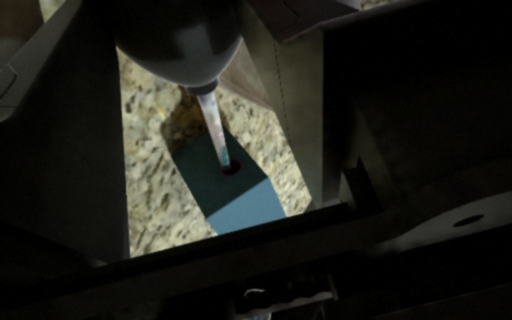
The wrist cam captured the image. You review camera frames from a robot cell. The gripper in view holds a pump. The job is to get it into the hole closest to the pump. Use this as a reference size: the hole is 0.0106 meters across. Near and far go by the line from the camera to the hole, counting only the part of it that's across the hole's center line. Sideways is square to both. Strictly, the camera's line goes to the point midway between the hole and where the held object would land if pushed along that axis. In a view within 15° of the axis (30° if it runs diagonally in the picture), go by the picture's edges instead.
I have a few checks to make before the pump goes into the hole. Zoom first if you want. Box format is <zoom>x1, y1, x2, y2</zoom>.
<zoom>170, 110, 270, 210</zoom>
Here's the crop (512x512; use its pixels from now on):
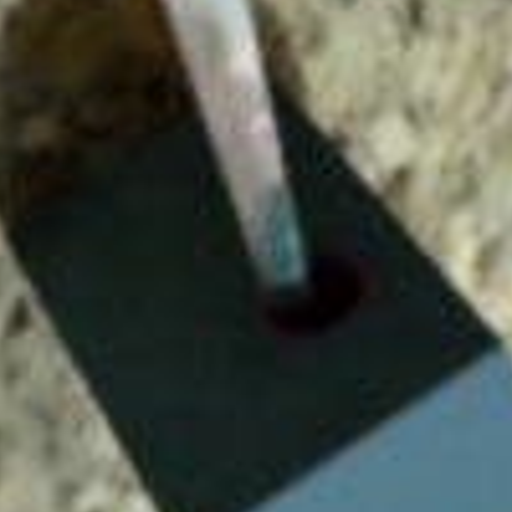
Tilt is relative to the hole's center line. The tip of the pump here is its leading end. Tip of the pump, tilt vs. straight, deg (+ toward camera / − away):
-5°
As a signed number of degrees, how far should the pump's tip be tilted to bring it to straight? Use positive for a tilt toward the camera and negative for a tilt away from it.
+5°
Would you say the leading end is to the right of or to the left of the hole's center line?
left
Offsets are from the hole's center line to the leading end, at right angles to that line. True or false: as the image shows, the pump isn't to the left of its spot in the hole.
False
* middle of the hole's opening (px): (314, 294)
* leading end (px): (290, 298)
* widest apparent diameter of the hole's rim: 102 px
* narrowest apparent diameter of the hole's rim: 71 px
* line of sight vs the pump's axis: 41 degrees
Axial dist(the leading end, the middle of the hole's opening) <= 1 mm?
yes
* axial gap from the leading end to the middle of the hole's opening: 0.0009 m
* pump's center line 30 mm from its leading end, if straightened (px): (175, 99)
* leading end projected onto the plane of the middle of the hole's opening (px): (293, 303)
